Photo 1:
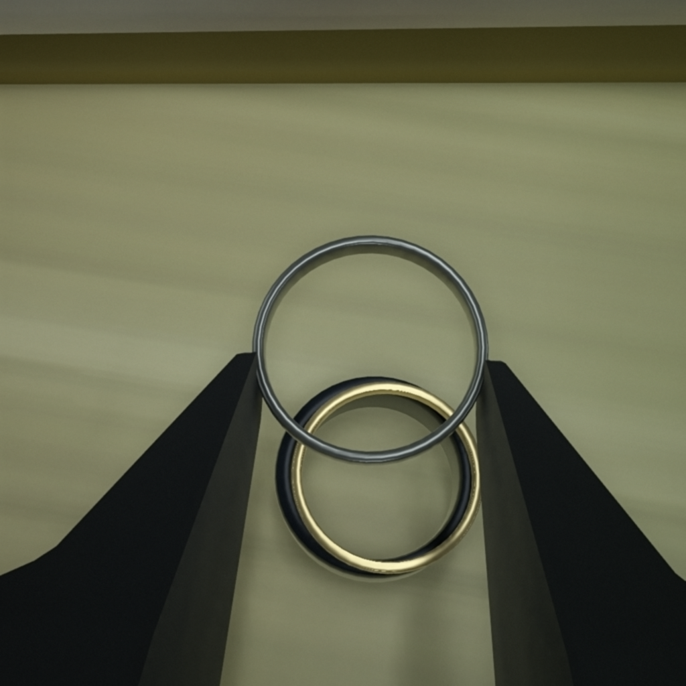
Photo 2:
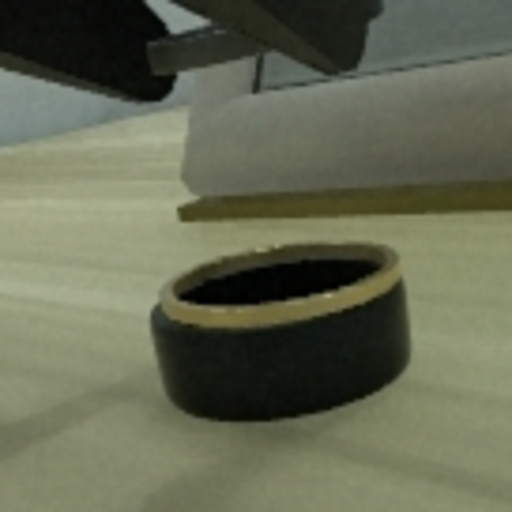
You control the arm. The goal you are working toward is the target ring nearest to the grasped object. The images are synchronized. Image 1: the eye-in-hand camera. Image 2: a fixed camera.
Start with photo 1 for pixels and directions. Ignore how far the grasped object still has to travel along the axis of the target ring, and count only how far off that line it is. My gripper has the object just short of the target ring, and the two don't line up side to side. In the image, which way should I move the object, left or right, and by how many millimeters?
Right, 2.4 mm
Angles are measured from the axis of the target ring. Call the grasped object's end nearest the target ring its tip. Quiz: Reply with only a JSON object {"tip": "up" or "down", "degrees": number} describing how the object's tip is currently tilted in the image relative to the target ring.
{"tip": "up", "degrees": 6}
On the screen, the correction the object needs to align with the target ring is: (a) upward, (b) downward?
(b) downward
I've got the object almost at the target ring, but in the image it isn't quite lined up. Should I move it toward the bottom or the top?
bottom
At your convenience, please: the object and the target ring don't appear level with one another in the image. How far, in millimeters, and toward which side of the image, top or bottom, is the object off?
Toward the top, 7.3 mm
